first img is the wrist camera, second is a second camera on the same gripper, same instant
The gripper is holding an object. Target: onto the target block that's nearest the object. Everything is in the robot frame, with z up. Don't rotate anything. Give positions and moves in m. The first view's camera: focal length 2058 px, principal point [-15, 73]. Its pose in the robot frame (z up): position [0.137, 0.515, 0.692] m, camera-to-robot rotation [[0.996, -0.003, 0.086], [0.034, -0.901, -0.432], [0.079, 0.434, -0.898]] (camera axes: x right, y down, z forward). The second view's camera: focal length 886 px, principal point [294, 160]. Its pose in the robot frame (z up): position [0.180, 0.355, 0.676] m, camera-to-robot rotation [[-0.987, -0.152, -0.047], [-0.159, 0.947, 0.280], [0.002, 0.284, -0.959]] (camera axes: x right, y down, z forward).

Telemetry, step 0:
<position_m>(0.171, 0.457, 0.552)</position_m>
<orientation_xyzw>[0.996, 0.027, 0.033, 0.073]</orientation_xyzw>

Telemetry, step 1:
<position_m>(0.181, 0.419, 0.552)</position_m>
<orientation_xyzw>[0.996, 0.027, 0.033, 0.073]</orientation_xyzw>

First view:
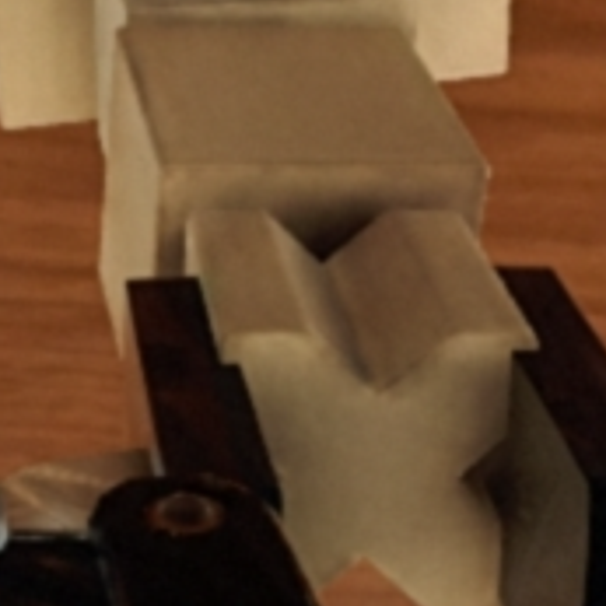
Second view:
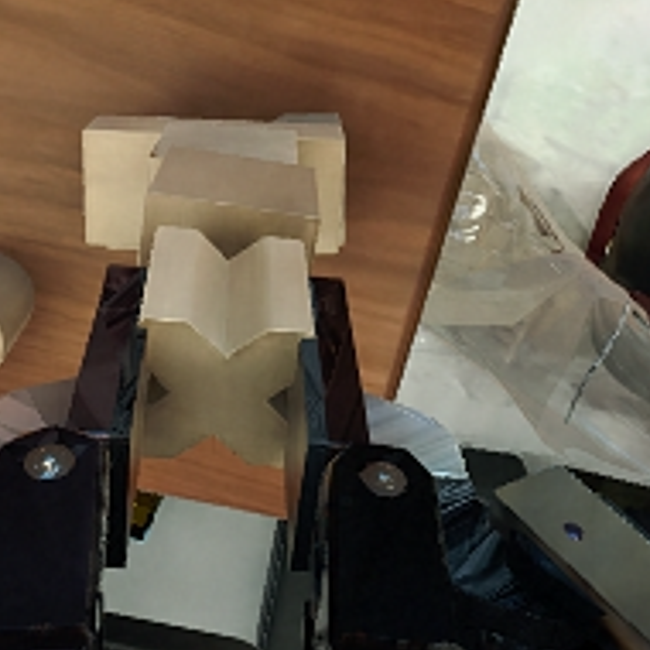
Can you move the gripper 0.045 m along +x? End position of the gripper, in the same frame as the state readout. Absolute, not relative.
(0.226, 0.419, 0.552)
